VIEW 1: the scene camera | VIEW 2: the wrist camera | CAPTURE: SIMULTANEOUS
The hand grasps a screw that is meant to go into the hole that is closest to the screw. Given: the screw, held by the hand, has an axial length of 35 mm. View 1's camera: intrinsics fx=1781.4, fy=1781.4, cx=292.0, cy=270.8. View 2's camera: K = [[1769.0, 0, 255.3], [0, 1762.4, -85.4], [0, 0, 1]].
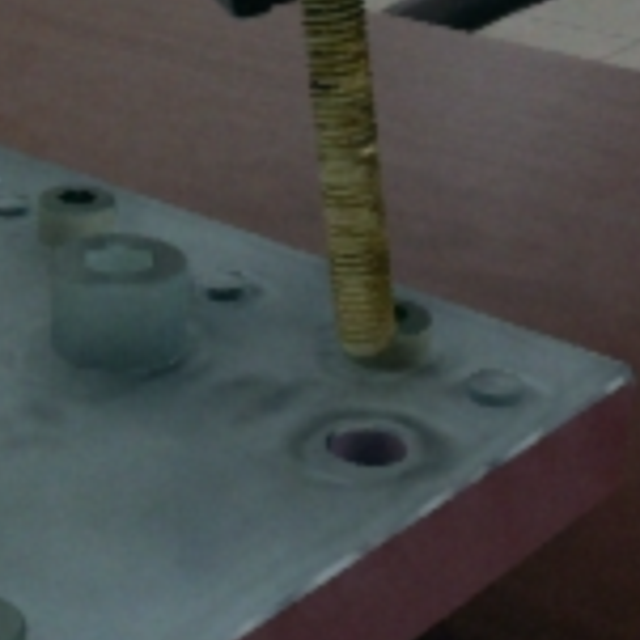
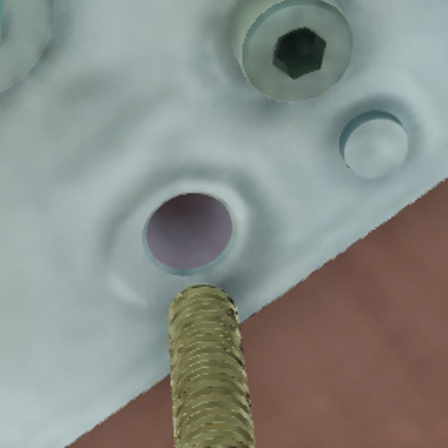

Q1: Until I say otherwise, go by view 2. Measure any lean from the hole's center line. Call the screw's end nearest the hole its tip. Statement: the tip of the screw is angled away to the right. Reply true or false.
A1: true
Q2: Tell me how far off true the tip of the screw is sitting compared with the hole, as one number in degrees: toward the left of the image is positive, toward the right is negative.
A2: -6°
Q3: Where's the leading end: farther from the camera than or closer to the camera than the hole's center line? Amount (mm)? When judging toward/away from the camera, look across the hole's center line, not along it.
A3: Farther, 0.1 mm
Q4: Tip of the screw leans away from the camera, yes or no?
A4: Yes
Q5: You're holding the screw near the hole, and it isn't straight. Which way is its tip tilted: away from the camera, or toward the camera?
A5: away
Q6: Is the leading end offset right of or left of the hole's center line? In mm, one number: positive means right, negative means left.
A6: -0.8
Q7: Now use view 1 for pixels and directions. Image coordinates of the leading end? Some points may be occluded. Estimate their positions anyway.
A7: (368, 346)
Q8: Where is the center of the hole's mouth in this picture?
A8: (369, 444)
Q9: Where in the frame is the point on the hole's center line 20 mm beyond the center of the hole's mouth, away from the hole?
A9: (384, 219)
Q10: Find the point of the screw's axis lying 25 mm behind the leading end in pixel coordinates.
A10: (336, 42)
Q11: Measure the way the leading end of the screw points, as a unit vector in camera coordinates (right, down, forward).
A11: [0.11, 0.93, 0.34]
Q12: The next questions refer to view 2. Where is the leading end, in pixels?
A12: (202, 307)
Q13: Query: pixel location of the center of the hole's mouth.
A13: (190, 233)
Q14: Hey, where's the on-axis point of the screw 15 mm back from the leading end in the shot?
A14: (213, 426)
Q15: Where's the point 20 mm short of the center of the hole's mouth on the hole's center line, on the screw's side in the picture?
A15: (243, 396)
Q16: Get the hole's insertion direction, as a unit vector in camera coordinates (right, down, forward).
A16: [-0.21, -0.36, 0.91]
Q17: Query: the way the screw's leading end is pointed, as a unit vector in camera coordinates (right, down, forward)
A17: [-0.07, -0.28, 0.96]
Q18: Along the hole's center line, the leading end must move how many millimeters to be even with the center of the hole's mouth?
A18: 9.2 mm
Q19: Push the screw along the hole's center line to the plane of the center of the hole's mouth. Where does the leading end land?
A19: (180, 238)
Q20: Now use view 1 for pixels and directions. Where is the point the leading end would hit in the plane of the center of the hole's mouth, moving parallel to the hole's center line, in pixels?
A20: (361, 447)
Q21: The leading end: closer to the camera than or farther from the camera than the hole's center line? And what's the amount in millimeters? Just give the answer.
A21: Closer, 0.6 mm
